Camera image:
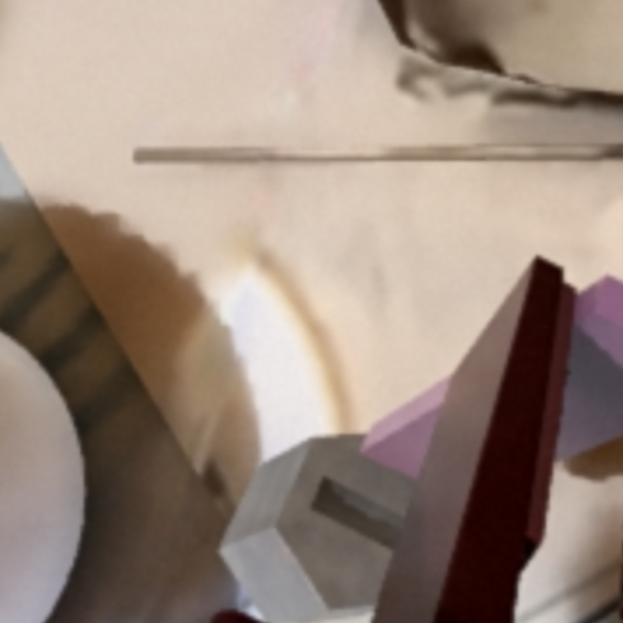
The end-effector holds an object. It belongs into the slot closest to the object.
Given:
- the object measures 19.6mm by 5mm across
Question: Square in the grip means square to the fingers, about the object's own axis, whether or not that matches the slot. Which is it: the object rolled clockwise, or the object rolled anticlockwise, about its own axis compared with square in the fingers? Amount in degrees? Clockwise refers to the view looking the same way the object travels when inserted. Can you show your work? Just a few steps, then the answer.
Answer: Across its leading end, its midline runs from (365, 439) to (467, 487)
Square in the fingers, that would run from (365, 438) to (467, 488)
So it's rolled about 1° anticlockwise
Final answer: anticlockwise, 1 degree

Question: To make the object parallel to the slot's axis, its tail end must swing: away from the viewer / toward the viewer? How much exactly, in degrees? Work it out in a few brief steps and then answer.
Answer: Leading end at (416, 463)
50 mm back along its center line: (518, 411)
If it were straight, that would be at (547, 406)
The difference has a component of 28.6 px toward the viewer
At about 6.18 px/mm, that's 28.6 / 6.18 = 4.6 mm
Its tail end leans asin(4.6 / 50) = 5° that way, so its leading end points away from the viewer
Final answer: away, 5 degrees

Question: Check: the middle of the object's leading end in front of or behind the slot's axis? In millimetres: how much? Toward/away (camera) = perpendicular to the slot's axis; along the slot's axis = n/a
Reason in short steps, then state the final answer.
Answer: Leading end at (416, 463), slot at (367, 518)
Gap along the axis ≈ 20.3 mm
Pushed straight in, it lands at (374, 481)
Its miss has a component of 18.9 px away from the viewer
Scale that way ≈ 5.29 px/mm
Offset = 18.9 / 5.29 = 3.6 mm
Final answer: behind, 3.6 mm
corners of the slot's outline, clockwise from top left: (323, 475), (424, 527), (411, 559), (309, 508)
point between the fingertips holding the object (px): (606, 380)
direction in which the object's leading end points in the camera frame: [-0.38, 0.33, 0.87]
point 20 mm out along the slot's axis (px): (409, 501)
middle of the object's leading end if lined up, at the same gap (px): (410, 501)
